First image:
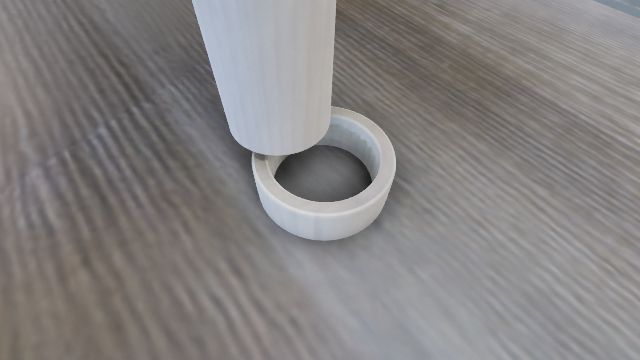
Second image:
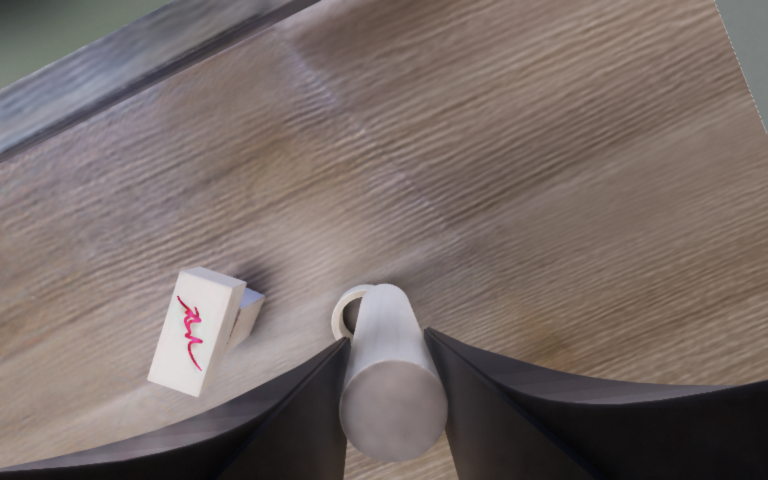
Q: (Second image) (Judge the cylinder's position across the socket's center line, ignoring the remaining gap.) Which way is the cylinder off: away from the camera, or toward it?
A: toward
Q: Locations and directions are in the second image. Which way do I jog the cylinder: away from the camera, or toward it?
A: away
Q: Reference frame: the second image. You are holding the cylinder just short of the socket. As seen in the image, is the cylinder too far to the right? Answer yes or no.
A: Yes
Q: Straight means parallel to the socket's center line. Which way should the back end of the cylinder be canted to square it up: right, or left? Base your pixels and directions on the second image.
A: It should be canted left.
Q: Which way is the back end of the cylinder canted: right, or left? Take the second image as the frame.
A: It's canted right.
